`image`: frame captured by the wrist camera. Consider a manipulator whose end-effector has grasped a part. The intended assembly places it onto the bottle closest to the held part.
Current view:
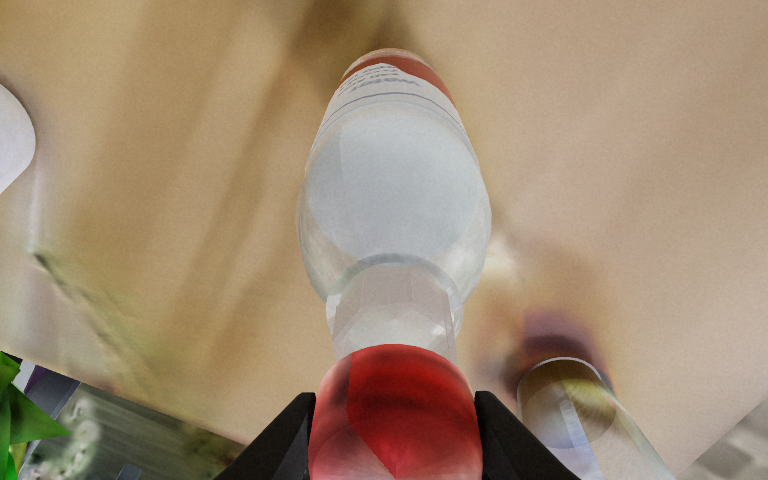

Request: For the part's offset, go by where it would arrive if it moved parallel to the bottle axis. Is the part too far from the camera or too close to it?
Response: Too far from the camera, by 7 mm.

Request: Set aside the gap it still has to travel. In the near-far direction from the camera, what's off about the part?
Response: It's too far from the camera.

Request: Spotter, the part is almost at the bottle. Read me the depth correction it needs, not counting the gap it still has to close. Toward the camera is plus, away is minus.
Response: +7 mm
